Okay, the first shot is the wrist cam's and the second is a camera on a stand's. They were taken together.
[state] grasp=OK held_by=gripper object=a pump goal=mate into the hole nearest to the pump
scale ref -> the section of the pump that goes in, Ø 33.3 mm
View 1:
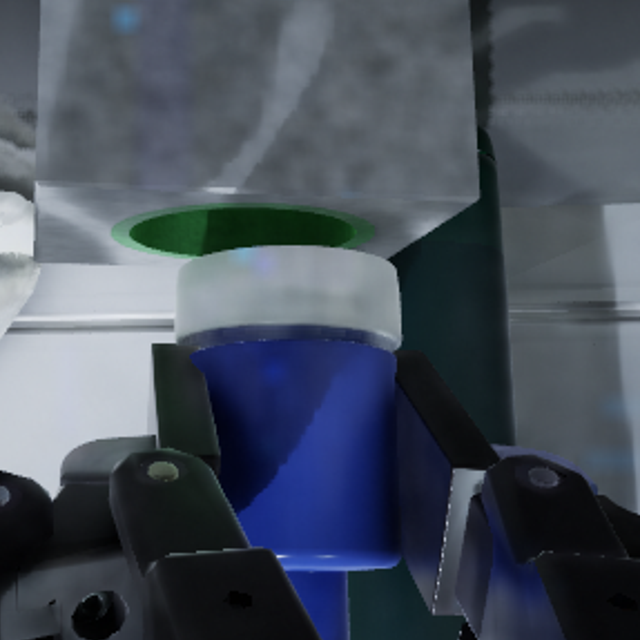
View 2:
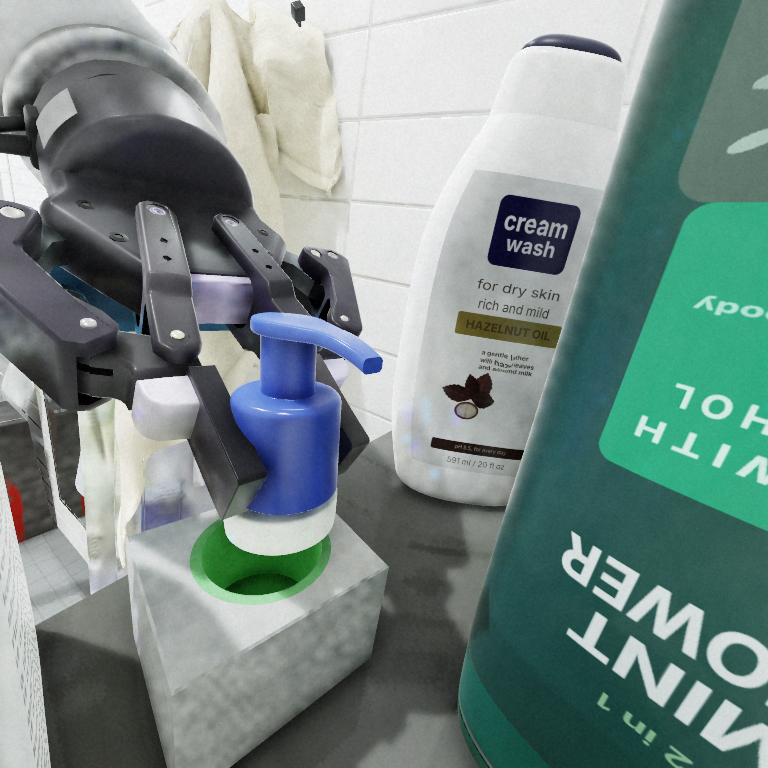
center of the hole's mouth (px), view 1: (241, 235)
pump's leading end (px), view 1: (285, 275)
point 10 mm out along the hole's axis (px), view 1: (242, 299)
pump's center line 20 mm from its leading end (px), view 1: (288, 408)
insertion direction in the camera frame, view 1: [0.01, -0.98, 0.21]
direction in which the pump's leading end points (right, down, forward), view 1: [0.01, -0.96, 0.28]
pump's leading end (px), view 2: (281, 518)
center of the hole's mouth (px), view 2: (264, 546)
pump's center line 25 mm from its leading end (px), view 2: (283, 446)
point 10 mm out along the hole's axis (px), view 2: (266, 519)
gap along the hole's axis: 0.006 m
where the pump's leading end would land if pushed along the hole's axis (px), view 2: (280, 534)
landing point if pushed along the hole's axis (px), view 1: (284, 233)
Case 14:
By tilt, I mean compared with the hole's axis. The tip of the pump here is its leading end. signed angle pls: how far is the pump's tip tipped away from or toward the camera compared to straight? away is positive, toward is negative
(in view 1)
+4°
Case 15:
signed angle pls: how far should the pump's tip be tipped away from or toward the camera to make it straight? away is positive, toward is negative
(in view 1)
-4°
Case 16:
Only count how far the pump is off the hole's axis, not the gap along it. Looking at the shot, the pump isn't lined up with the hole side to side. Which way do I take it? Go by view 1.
Left
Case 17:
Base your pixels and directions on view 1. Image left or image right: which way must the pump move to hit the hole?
Image left
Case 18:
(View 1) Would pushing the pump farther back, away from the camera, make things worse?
No
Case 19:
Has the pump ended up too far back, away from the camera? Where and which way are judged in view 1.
No
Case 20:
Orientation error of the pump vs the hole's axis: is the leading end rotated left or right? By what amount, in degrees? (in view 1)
0°
